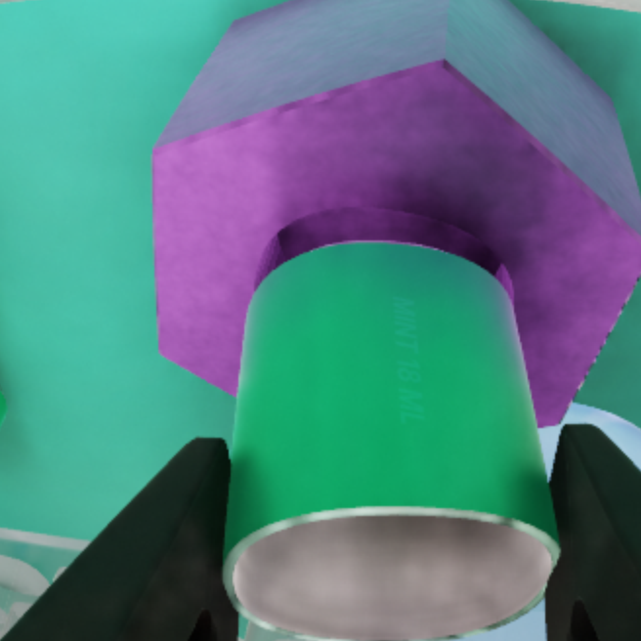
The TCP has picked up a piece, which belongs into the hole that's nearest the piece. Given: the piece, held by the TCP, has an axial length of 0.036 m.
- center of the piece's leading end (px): (378, 312)
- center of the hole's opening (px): (382, 306)
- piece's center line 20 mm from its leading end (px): (384, 450)
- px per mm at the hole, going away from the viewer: 6.0
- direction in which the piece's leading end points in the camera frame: [-0.08, -0.77, 0.63]
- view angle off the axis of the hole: 43 deg
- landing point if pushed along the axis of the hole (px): (380, 296)

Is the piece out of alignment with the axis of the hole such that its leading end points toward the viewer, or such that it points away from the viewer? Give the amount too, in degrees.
0 deg

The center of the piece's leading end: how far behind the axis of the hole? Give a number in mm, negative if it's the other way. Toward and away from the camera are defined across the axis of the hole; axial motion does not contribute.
-1.6

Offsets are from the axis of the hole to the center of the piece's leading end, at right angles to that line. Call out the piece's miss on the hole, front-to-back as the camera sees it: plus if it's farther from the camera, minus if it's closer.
-1.6 mm

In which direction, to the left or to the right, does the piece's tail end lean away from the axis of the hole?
right
